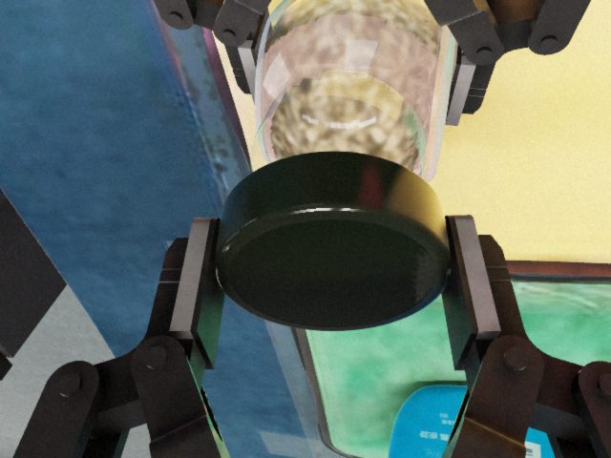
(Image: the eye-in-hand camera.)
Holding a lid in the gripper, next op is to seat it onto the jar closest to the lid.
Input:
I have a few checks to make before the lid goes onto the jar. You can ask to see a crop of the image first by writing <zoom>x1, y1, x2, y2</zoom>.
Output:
<zoom>130, 60, 480, 410</zoom>
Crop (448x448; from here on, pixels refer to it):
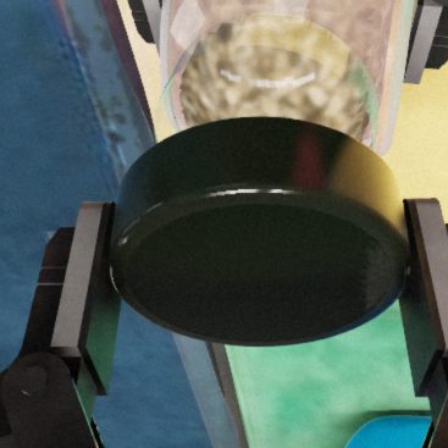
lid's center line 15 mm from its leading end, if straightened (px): (245, 261)
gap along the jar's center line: 0.0406 m
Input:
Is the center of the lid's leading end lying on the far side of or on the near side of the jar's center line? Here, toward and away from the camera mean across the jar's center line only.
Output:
near side
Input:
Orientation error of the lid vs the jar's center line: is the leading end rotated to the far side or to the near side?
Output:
near side
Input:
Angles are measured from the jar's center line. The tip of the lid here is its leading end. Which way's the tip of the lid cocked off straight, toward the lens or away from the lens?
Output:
Toward
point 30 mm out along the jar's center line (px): (247, 192)
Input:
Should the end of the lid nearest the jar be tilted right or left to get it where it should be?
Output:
right
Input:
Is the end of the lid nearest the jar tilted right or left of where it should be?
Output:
left
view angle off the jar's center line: 35°
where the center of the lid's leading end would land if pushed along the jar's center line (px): (283, 118)
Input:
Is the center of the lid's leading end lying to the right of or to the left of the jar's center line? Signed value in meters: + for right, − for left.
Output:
0.0038
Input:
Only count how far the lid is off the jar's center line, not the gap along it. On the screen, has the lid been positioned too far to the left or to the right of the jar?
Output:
It has been positioned too far to the right.
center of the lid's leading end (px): (257, 215)
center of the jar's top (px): (267, 123)
